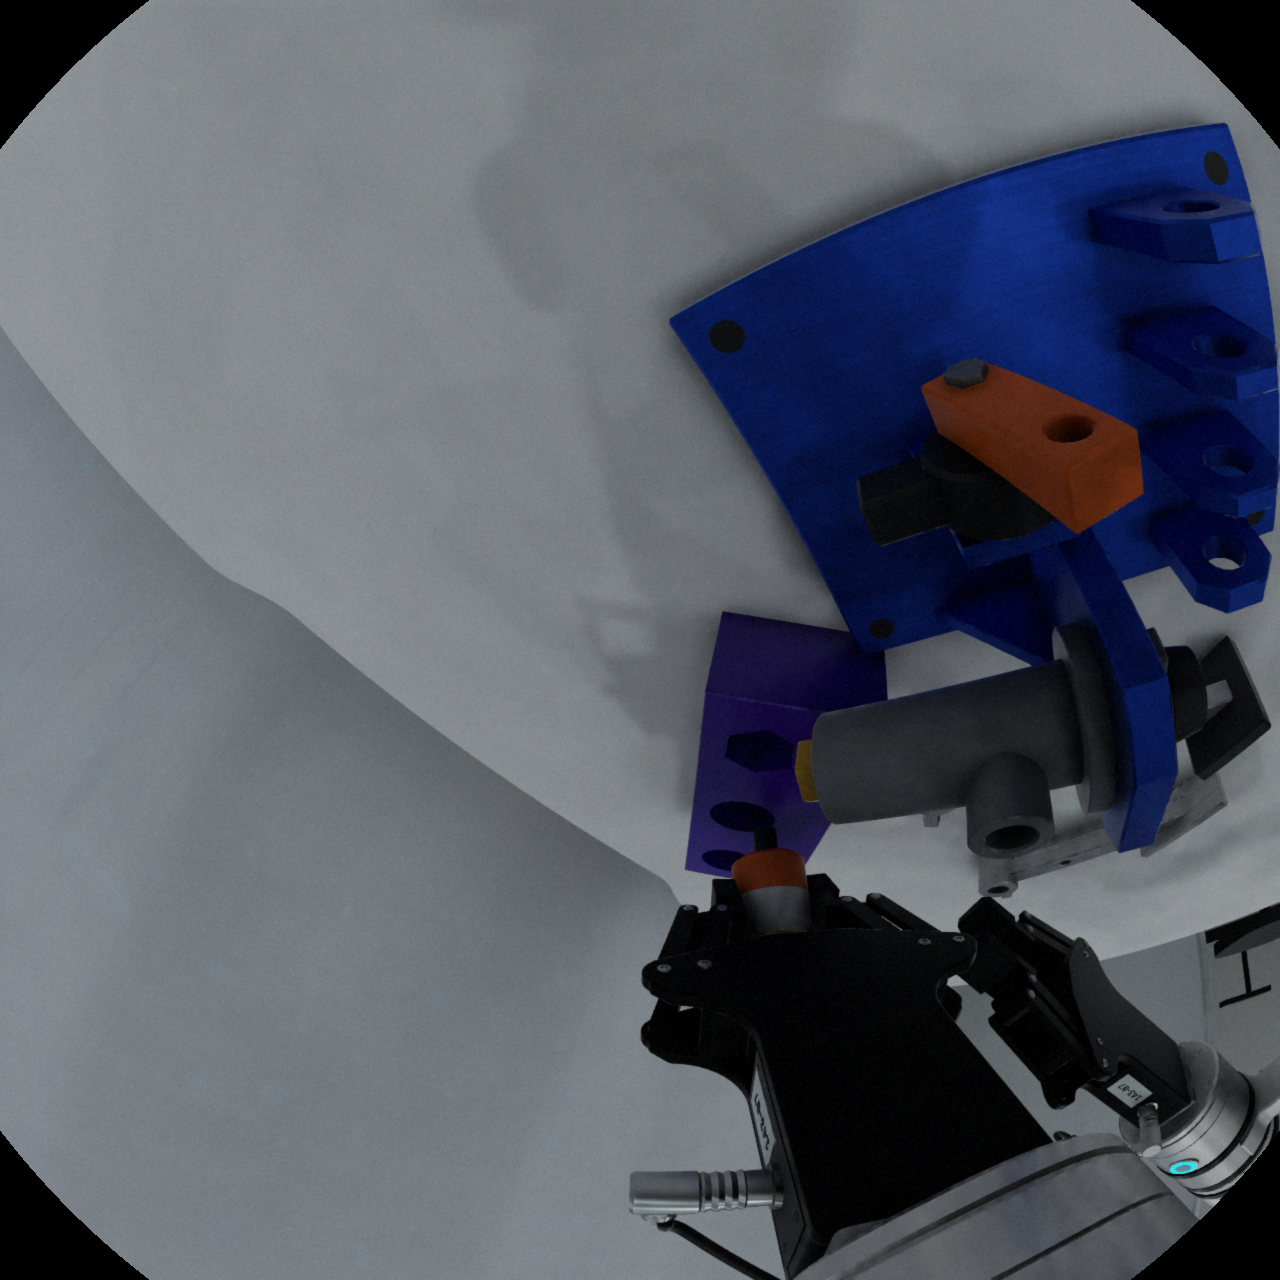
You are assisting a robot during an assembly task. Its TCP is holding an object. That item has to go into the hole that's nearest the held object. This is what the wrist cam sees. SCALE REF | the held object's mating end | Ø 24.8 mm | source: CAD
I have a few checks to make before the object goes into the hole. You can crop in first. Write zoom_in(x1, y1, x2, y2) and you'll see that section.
zoom_in(670, 780, 860, 970)
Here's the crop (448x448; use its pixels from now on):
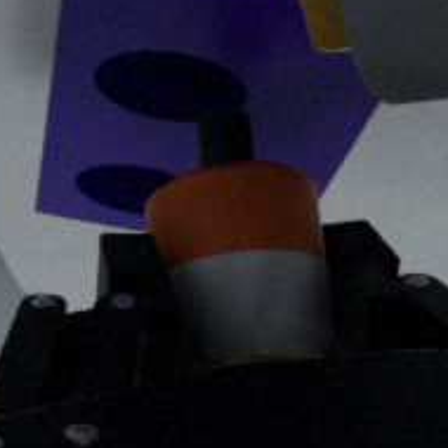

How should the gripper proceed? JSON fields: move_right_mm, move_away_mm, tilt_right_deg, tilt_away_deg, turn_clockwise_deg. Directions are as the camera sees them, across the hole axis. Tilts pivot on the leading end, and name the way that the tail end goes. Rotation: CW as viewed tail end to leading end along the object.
{"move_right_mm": -9.3, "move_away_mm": 3.4, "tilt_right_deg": -13, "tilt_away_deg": 0, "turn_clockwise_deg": 0}

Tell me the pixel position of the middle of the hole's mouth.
[170, 88]

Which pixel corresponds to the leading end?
[222, 118]

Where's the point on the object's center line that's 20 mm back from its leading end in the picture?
[234, 232]

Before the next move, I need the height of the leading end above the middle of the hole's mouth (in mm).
5.9

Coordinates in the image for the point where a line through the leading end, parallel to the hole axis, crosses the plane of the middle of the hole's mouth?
[227, 86]

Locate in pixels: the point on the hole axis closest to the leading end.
[164, 119]
